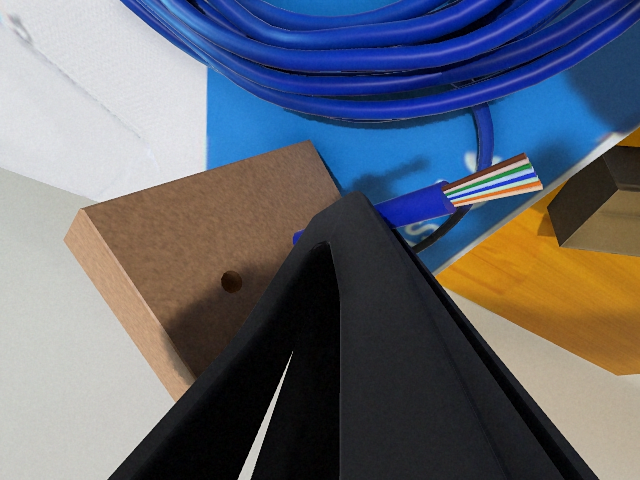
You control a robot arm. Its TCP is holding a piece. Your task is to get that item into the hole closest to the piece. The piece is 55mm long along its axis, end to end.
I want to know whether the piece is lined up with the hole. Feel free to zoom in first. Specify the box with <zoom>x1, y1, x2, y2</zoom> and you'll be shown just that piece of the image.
<zoom>200, 190, 330, 320</zoom>
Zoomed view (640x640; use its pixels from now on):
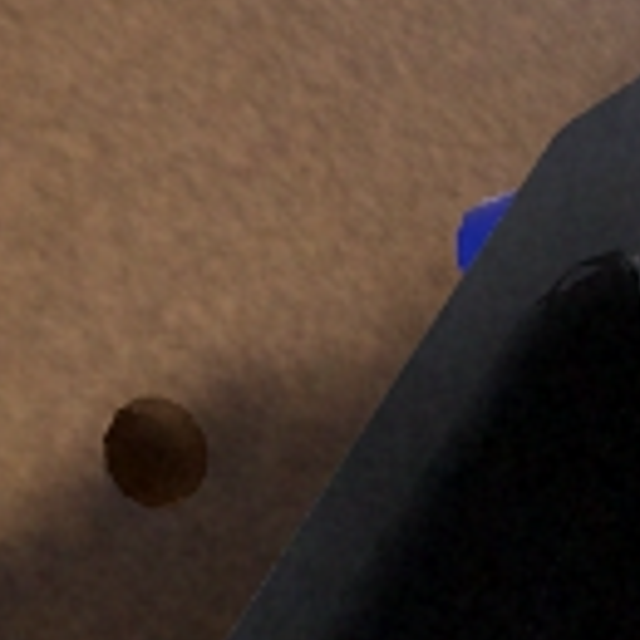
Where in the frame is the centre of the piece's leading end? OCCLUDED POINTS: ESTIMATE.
(499, 253)
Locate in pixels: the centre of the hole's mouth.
(157, 452)
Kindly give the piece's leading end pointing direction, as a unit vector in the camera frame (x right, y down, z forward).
[-0.66, 0.19, 0.72]
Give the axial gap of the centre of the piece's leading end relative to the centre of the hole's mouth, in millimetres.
34.5
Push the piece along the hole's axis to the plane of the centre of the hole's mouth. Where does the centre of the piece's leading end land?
(177, 401)
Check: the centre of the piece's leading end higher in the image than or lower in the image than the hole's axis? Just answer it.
higher
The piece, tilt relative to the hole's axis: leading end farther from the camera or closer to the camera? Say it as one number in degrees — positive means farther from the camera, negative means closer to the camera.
6
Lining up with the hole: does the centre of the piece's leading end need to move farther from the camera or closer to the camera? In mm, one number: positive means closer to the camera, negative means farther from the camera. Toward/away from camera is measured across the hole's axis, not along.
3.1
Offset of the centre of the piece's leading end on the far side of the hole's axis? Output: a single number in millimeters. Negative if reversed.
3.1
